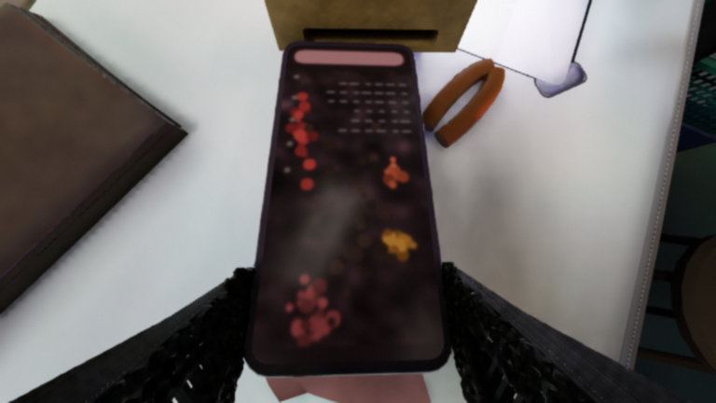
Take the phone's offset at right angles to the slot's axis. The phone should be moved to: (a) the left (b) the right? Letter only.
b
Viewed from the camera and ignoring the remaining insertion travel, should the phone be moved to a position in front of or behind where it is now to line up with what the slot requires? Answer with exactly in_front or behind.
in_front
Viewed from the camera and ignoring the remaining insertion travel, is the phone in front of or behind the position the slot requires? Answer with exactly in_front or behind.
behind
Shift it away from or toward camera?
Toward
